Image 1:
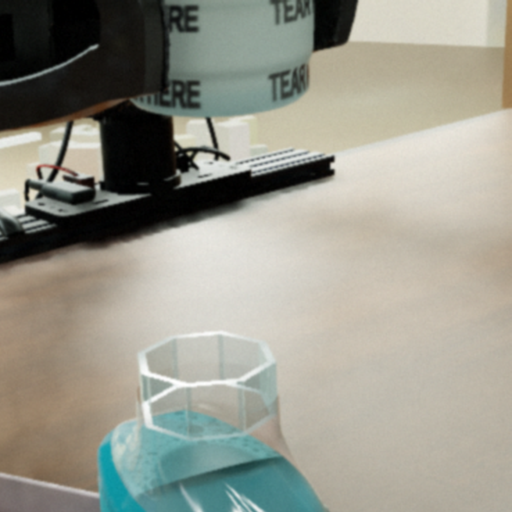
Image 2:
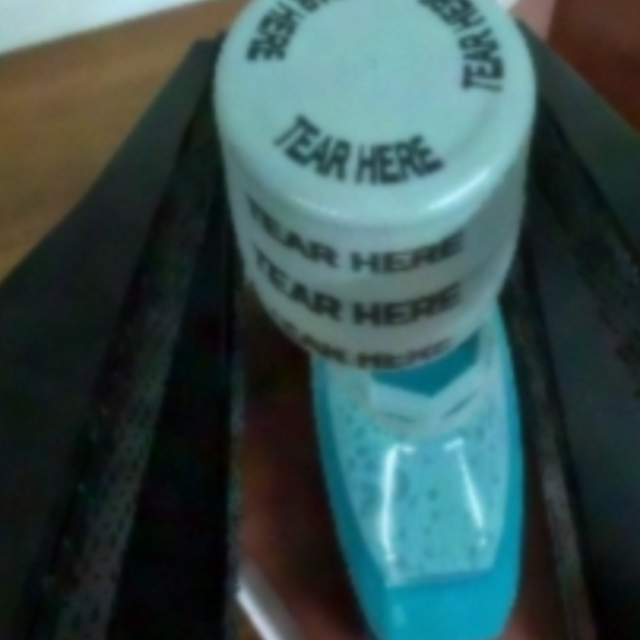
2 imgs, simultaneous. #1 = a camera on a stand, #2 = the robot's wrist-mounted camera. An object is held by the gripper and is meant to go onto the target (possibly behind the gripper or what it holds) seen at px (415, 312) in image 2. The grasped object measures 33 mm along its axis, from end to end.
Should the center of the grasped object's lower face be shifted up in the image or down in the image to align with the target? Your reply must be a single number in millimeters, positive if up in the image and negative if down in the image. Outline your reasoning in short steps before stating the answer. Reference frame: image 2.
Bottom at [376, 223], target at [415, 312]
Gap along the axis ≈ 47.5 mm
Pushed straight on, it lands at [379, 338]
Its miss has a component of 26.4 px down in the image
Scale that way ≈ 7.02 px/mm
Offset = 26.4 / 7.02 = 3.8 mm
Final answer: +3.8
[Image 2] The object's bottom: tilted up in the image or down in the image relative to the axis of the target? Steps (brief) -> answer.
Bottom at [376, 223]
30 mm back along its center line: [373, 76]
If it were straight, that would be at [374, 100]
The difference has a component of 25.1 px up in the image
At about 9.52 px/mm, that's 25.1 / 9.52 = 2.6 mm
Its tail end leans asin(2.6 / 30) = 5° that way, so its bottom points down in the image
Final answer: Down
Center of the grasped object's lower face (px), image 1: [216, 95]
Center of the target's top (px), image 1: [204, 357]
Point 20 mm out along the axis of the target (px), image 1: [199, 255]
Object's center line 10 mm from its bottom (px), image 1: [216, 37]
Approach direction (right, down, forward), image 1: [0.09, 0.93, 0.36]
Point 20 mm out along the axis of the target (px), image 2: [419, 269]
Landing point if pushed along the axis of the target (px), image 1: [227, 344]
